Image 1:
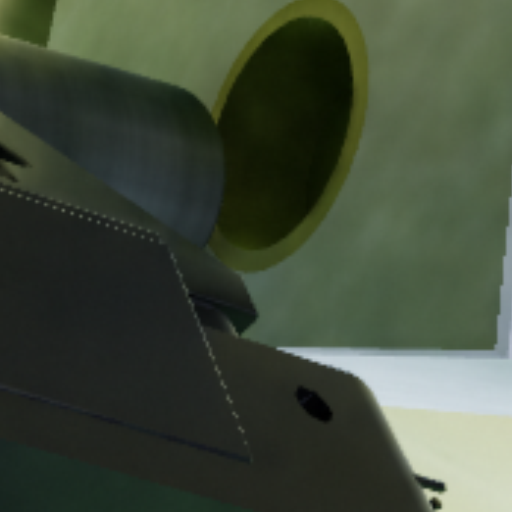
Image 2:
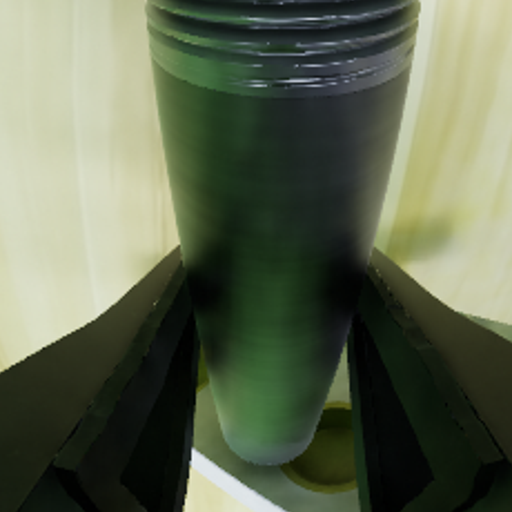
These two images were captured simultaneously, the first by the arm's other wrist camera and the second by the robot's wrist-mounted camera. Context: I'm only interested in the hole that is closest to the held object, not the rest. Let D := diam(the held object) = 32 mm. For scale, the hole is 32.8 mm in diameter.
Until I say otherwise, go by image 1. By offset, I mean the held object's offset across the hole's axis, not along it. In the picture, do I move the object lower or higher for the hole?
Move it higher in the picture.

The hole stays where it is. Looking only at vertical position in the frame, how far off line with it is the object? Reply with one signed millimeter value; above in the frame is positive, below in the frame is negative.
-12.8 mm

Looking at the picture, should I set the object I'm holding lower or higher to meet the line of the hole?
higher

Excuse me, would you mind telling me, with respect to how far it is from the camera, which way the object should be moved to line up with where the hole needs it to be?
Nearer the camera

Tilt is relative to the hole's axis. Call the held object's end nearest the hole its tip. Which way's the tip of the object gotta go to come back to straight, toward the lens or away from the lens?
Toward

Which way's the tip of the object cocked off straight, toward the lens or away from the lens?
Away

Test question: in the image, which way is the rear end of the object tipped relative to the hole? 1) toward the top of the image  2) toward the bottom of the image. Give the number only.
2

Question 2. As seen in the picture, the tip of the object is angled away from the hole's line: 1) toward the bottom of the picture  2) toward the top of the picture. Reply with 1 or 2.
2
